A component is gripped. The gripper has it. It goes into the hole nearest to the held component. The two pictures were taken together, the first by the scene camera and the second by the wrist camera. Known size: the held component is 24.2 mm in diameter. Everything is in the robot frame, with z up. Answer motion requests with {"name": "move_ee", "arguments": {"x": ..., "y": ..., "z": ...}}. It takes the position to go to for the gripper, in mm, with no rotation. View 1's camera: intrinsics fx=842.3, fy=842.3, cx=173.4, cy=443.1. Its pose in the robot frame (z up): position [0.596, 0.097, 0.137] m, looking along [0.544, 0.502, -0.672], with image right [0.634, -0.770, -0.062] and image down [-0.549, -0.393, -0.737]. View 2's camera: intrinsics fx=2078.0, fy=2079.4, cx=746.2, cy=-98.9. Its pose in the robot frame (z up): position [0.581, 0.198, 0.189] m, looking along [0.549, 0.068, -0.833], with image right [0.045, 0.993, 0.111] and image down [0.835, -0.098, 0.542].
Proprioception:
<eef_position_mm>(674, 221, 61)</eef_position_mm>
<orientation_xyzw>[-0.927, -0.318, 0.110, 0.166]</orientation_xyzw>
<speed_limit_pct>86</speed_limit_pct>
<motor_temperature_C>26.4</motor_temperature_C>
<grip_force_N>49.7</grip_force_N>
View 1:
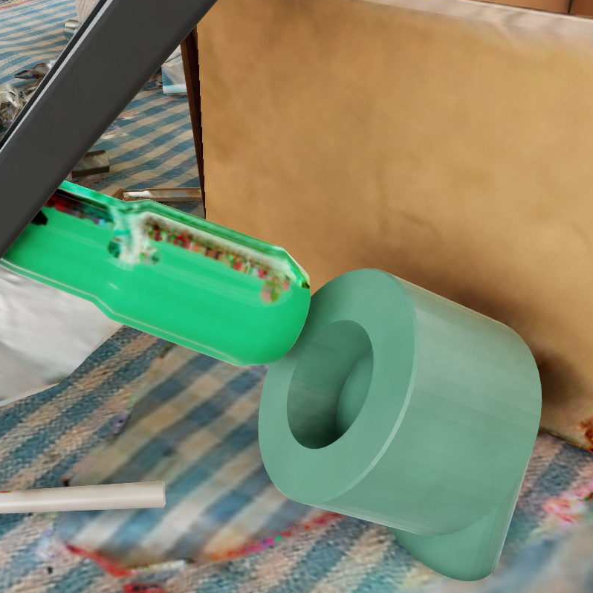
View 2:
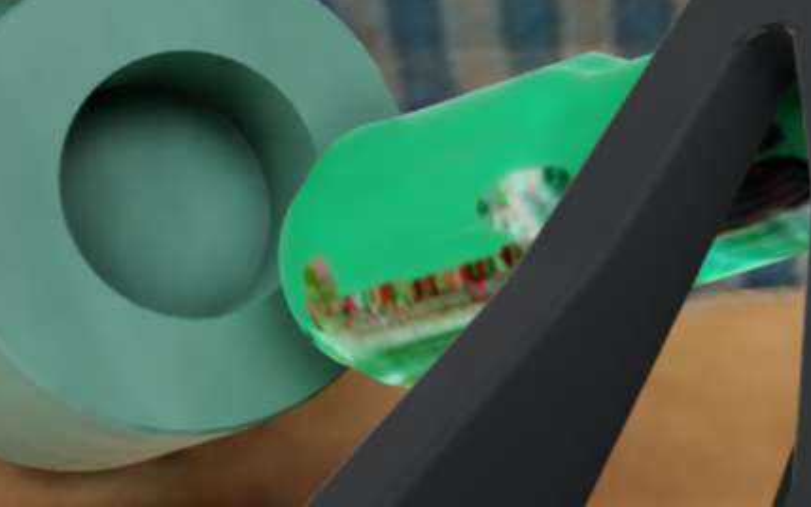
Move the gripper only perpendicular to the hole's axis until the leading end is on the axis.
{"name": "move_ee", "arguments": {"x": 663, "y": 209, "z": 59}}
